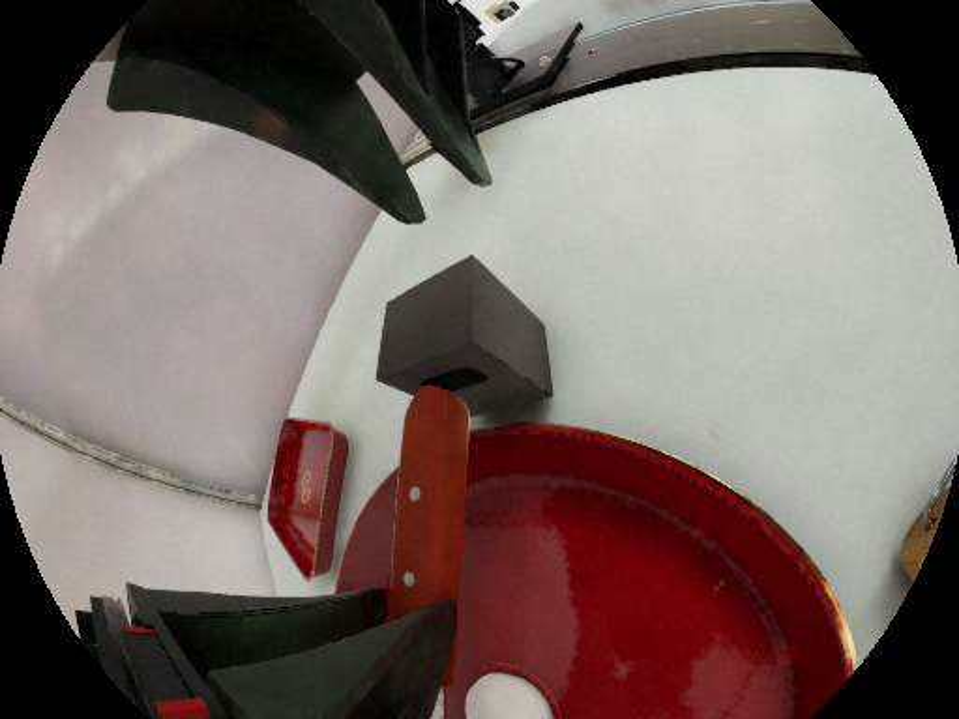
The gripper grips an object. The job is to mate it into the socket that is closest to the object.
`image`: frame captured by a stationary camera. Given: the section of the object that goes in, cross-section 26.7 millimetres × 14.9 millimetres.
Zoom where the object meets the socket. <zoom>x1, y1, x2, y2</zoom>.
<zoom>220, 210, 630, 620</zoom>
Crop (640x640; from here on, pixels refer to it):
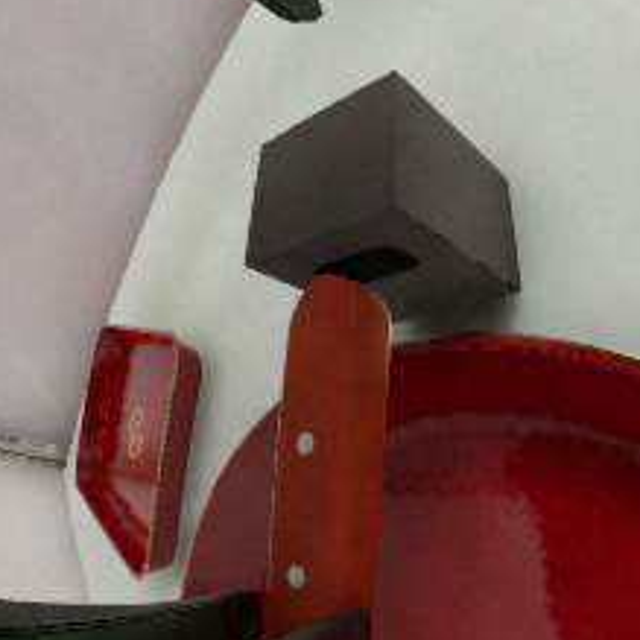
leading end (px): (341, 285)
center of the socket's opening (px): (366, 267)
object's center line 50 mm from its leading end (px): (326, 479)
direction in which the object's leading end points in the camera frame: [0.03, -0.85, 0.53]
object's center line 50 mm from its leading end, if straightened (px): (338, 480)
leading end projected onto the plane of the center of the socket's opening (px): (342, 259)
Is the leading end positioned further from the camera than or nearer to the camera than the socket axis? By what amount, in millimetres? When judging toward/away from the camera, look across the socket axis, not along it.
nearer, 5.1 mm
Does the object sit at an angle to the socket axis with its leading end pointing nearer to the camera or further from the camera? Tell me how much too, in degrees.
further, 4°
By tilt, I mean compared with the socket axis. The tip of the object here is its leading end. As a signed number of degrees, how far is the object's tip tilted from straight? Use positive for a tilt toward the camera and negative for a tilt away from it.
-4°
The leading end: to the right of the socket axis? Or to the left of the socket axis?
left
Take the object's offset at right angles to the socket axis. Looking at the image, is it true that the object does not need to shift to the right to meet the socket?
No
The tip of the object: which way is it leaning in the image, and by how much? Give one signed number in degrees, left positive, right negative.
-3°
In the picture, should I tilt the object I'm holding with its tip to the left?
Yes
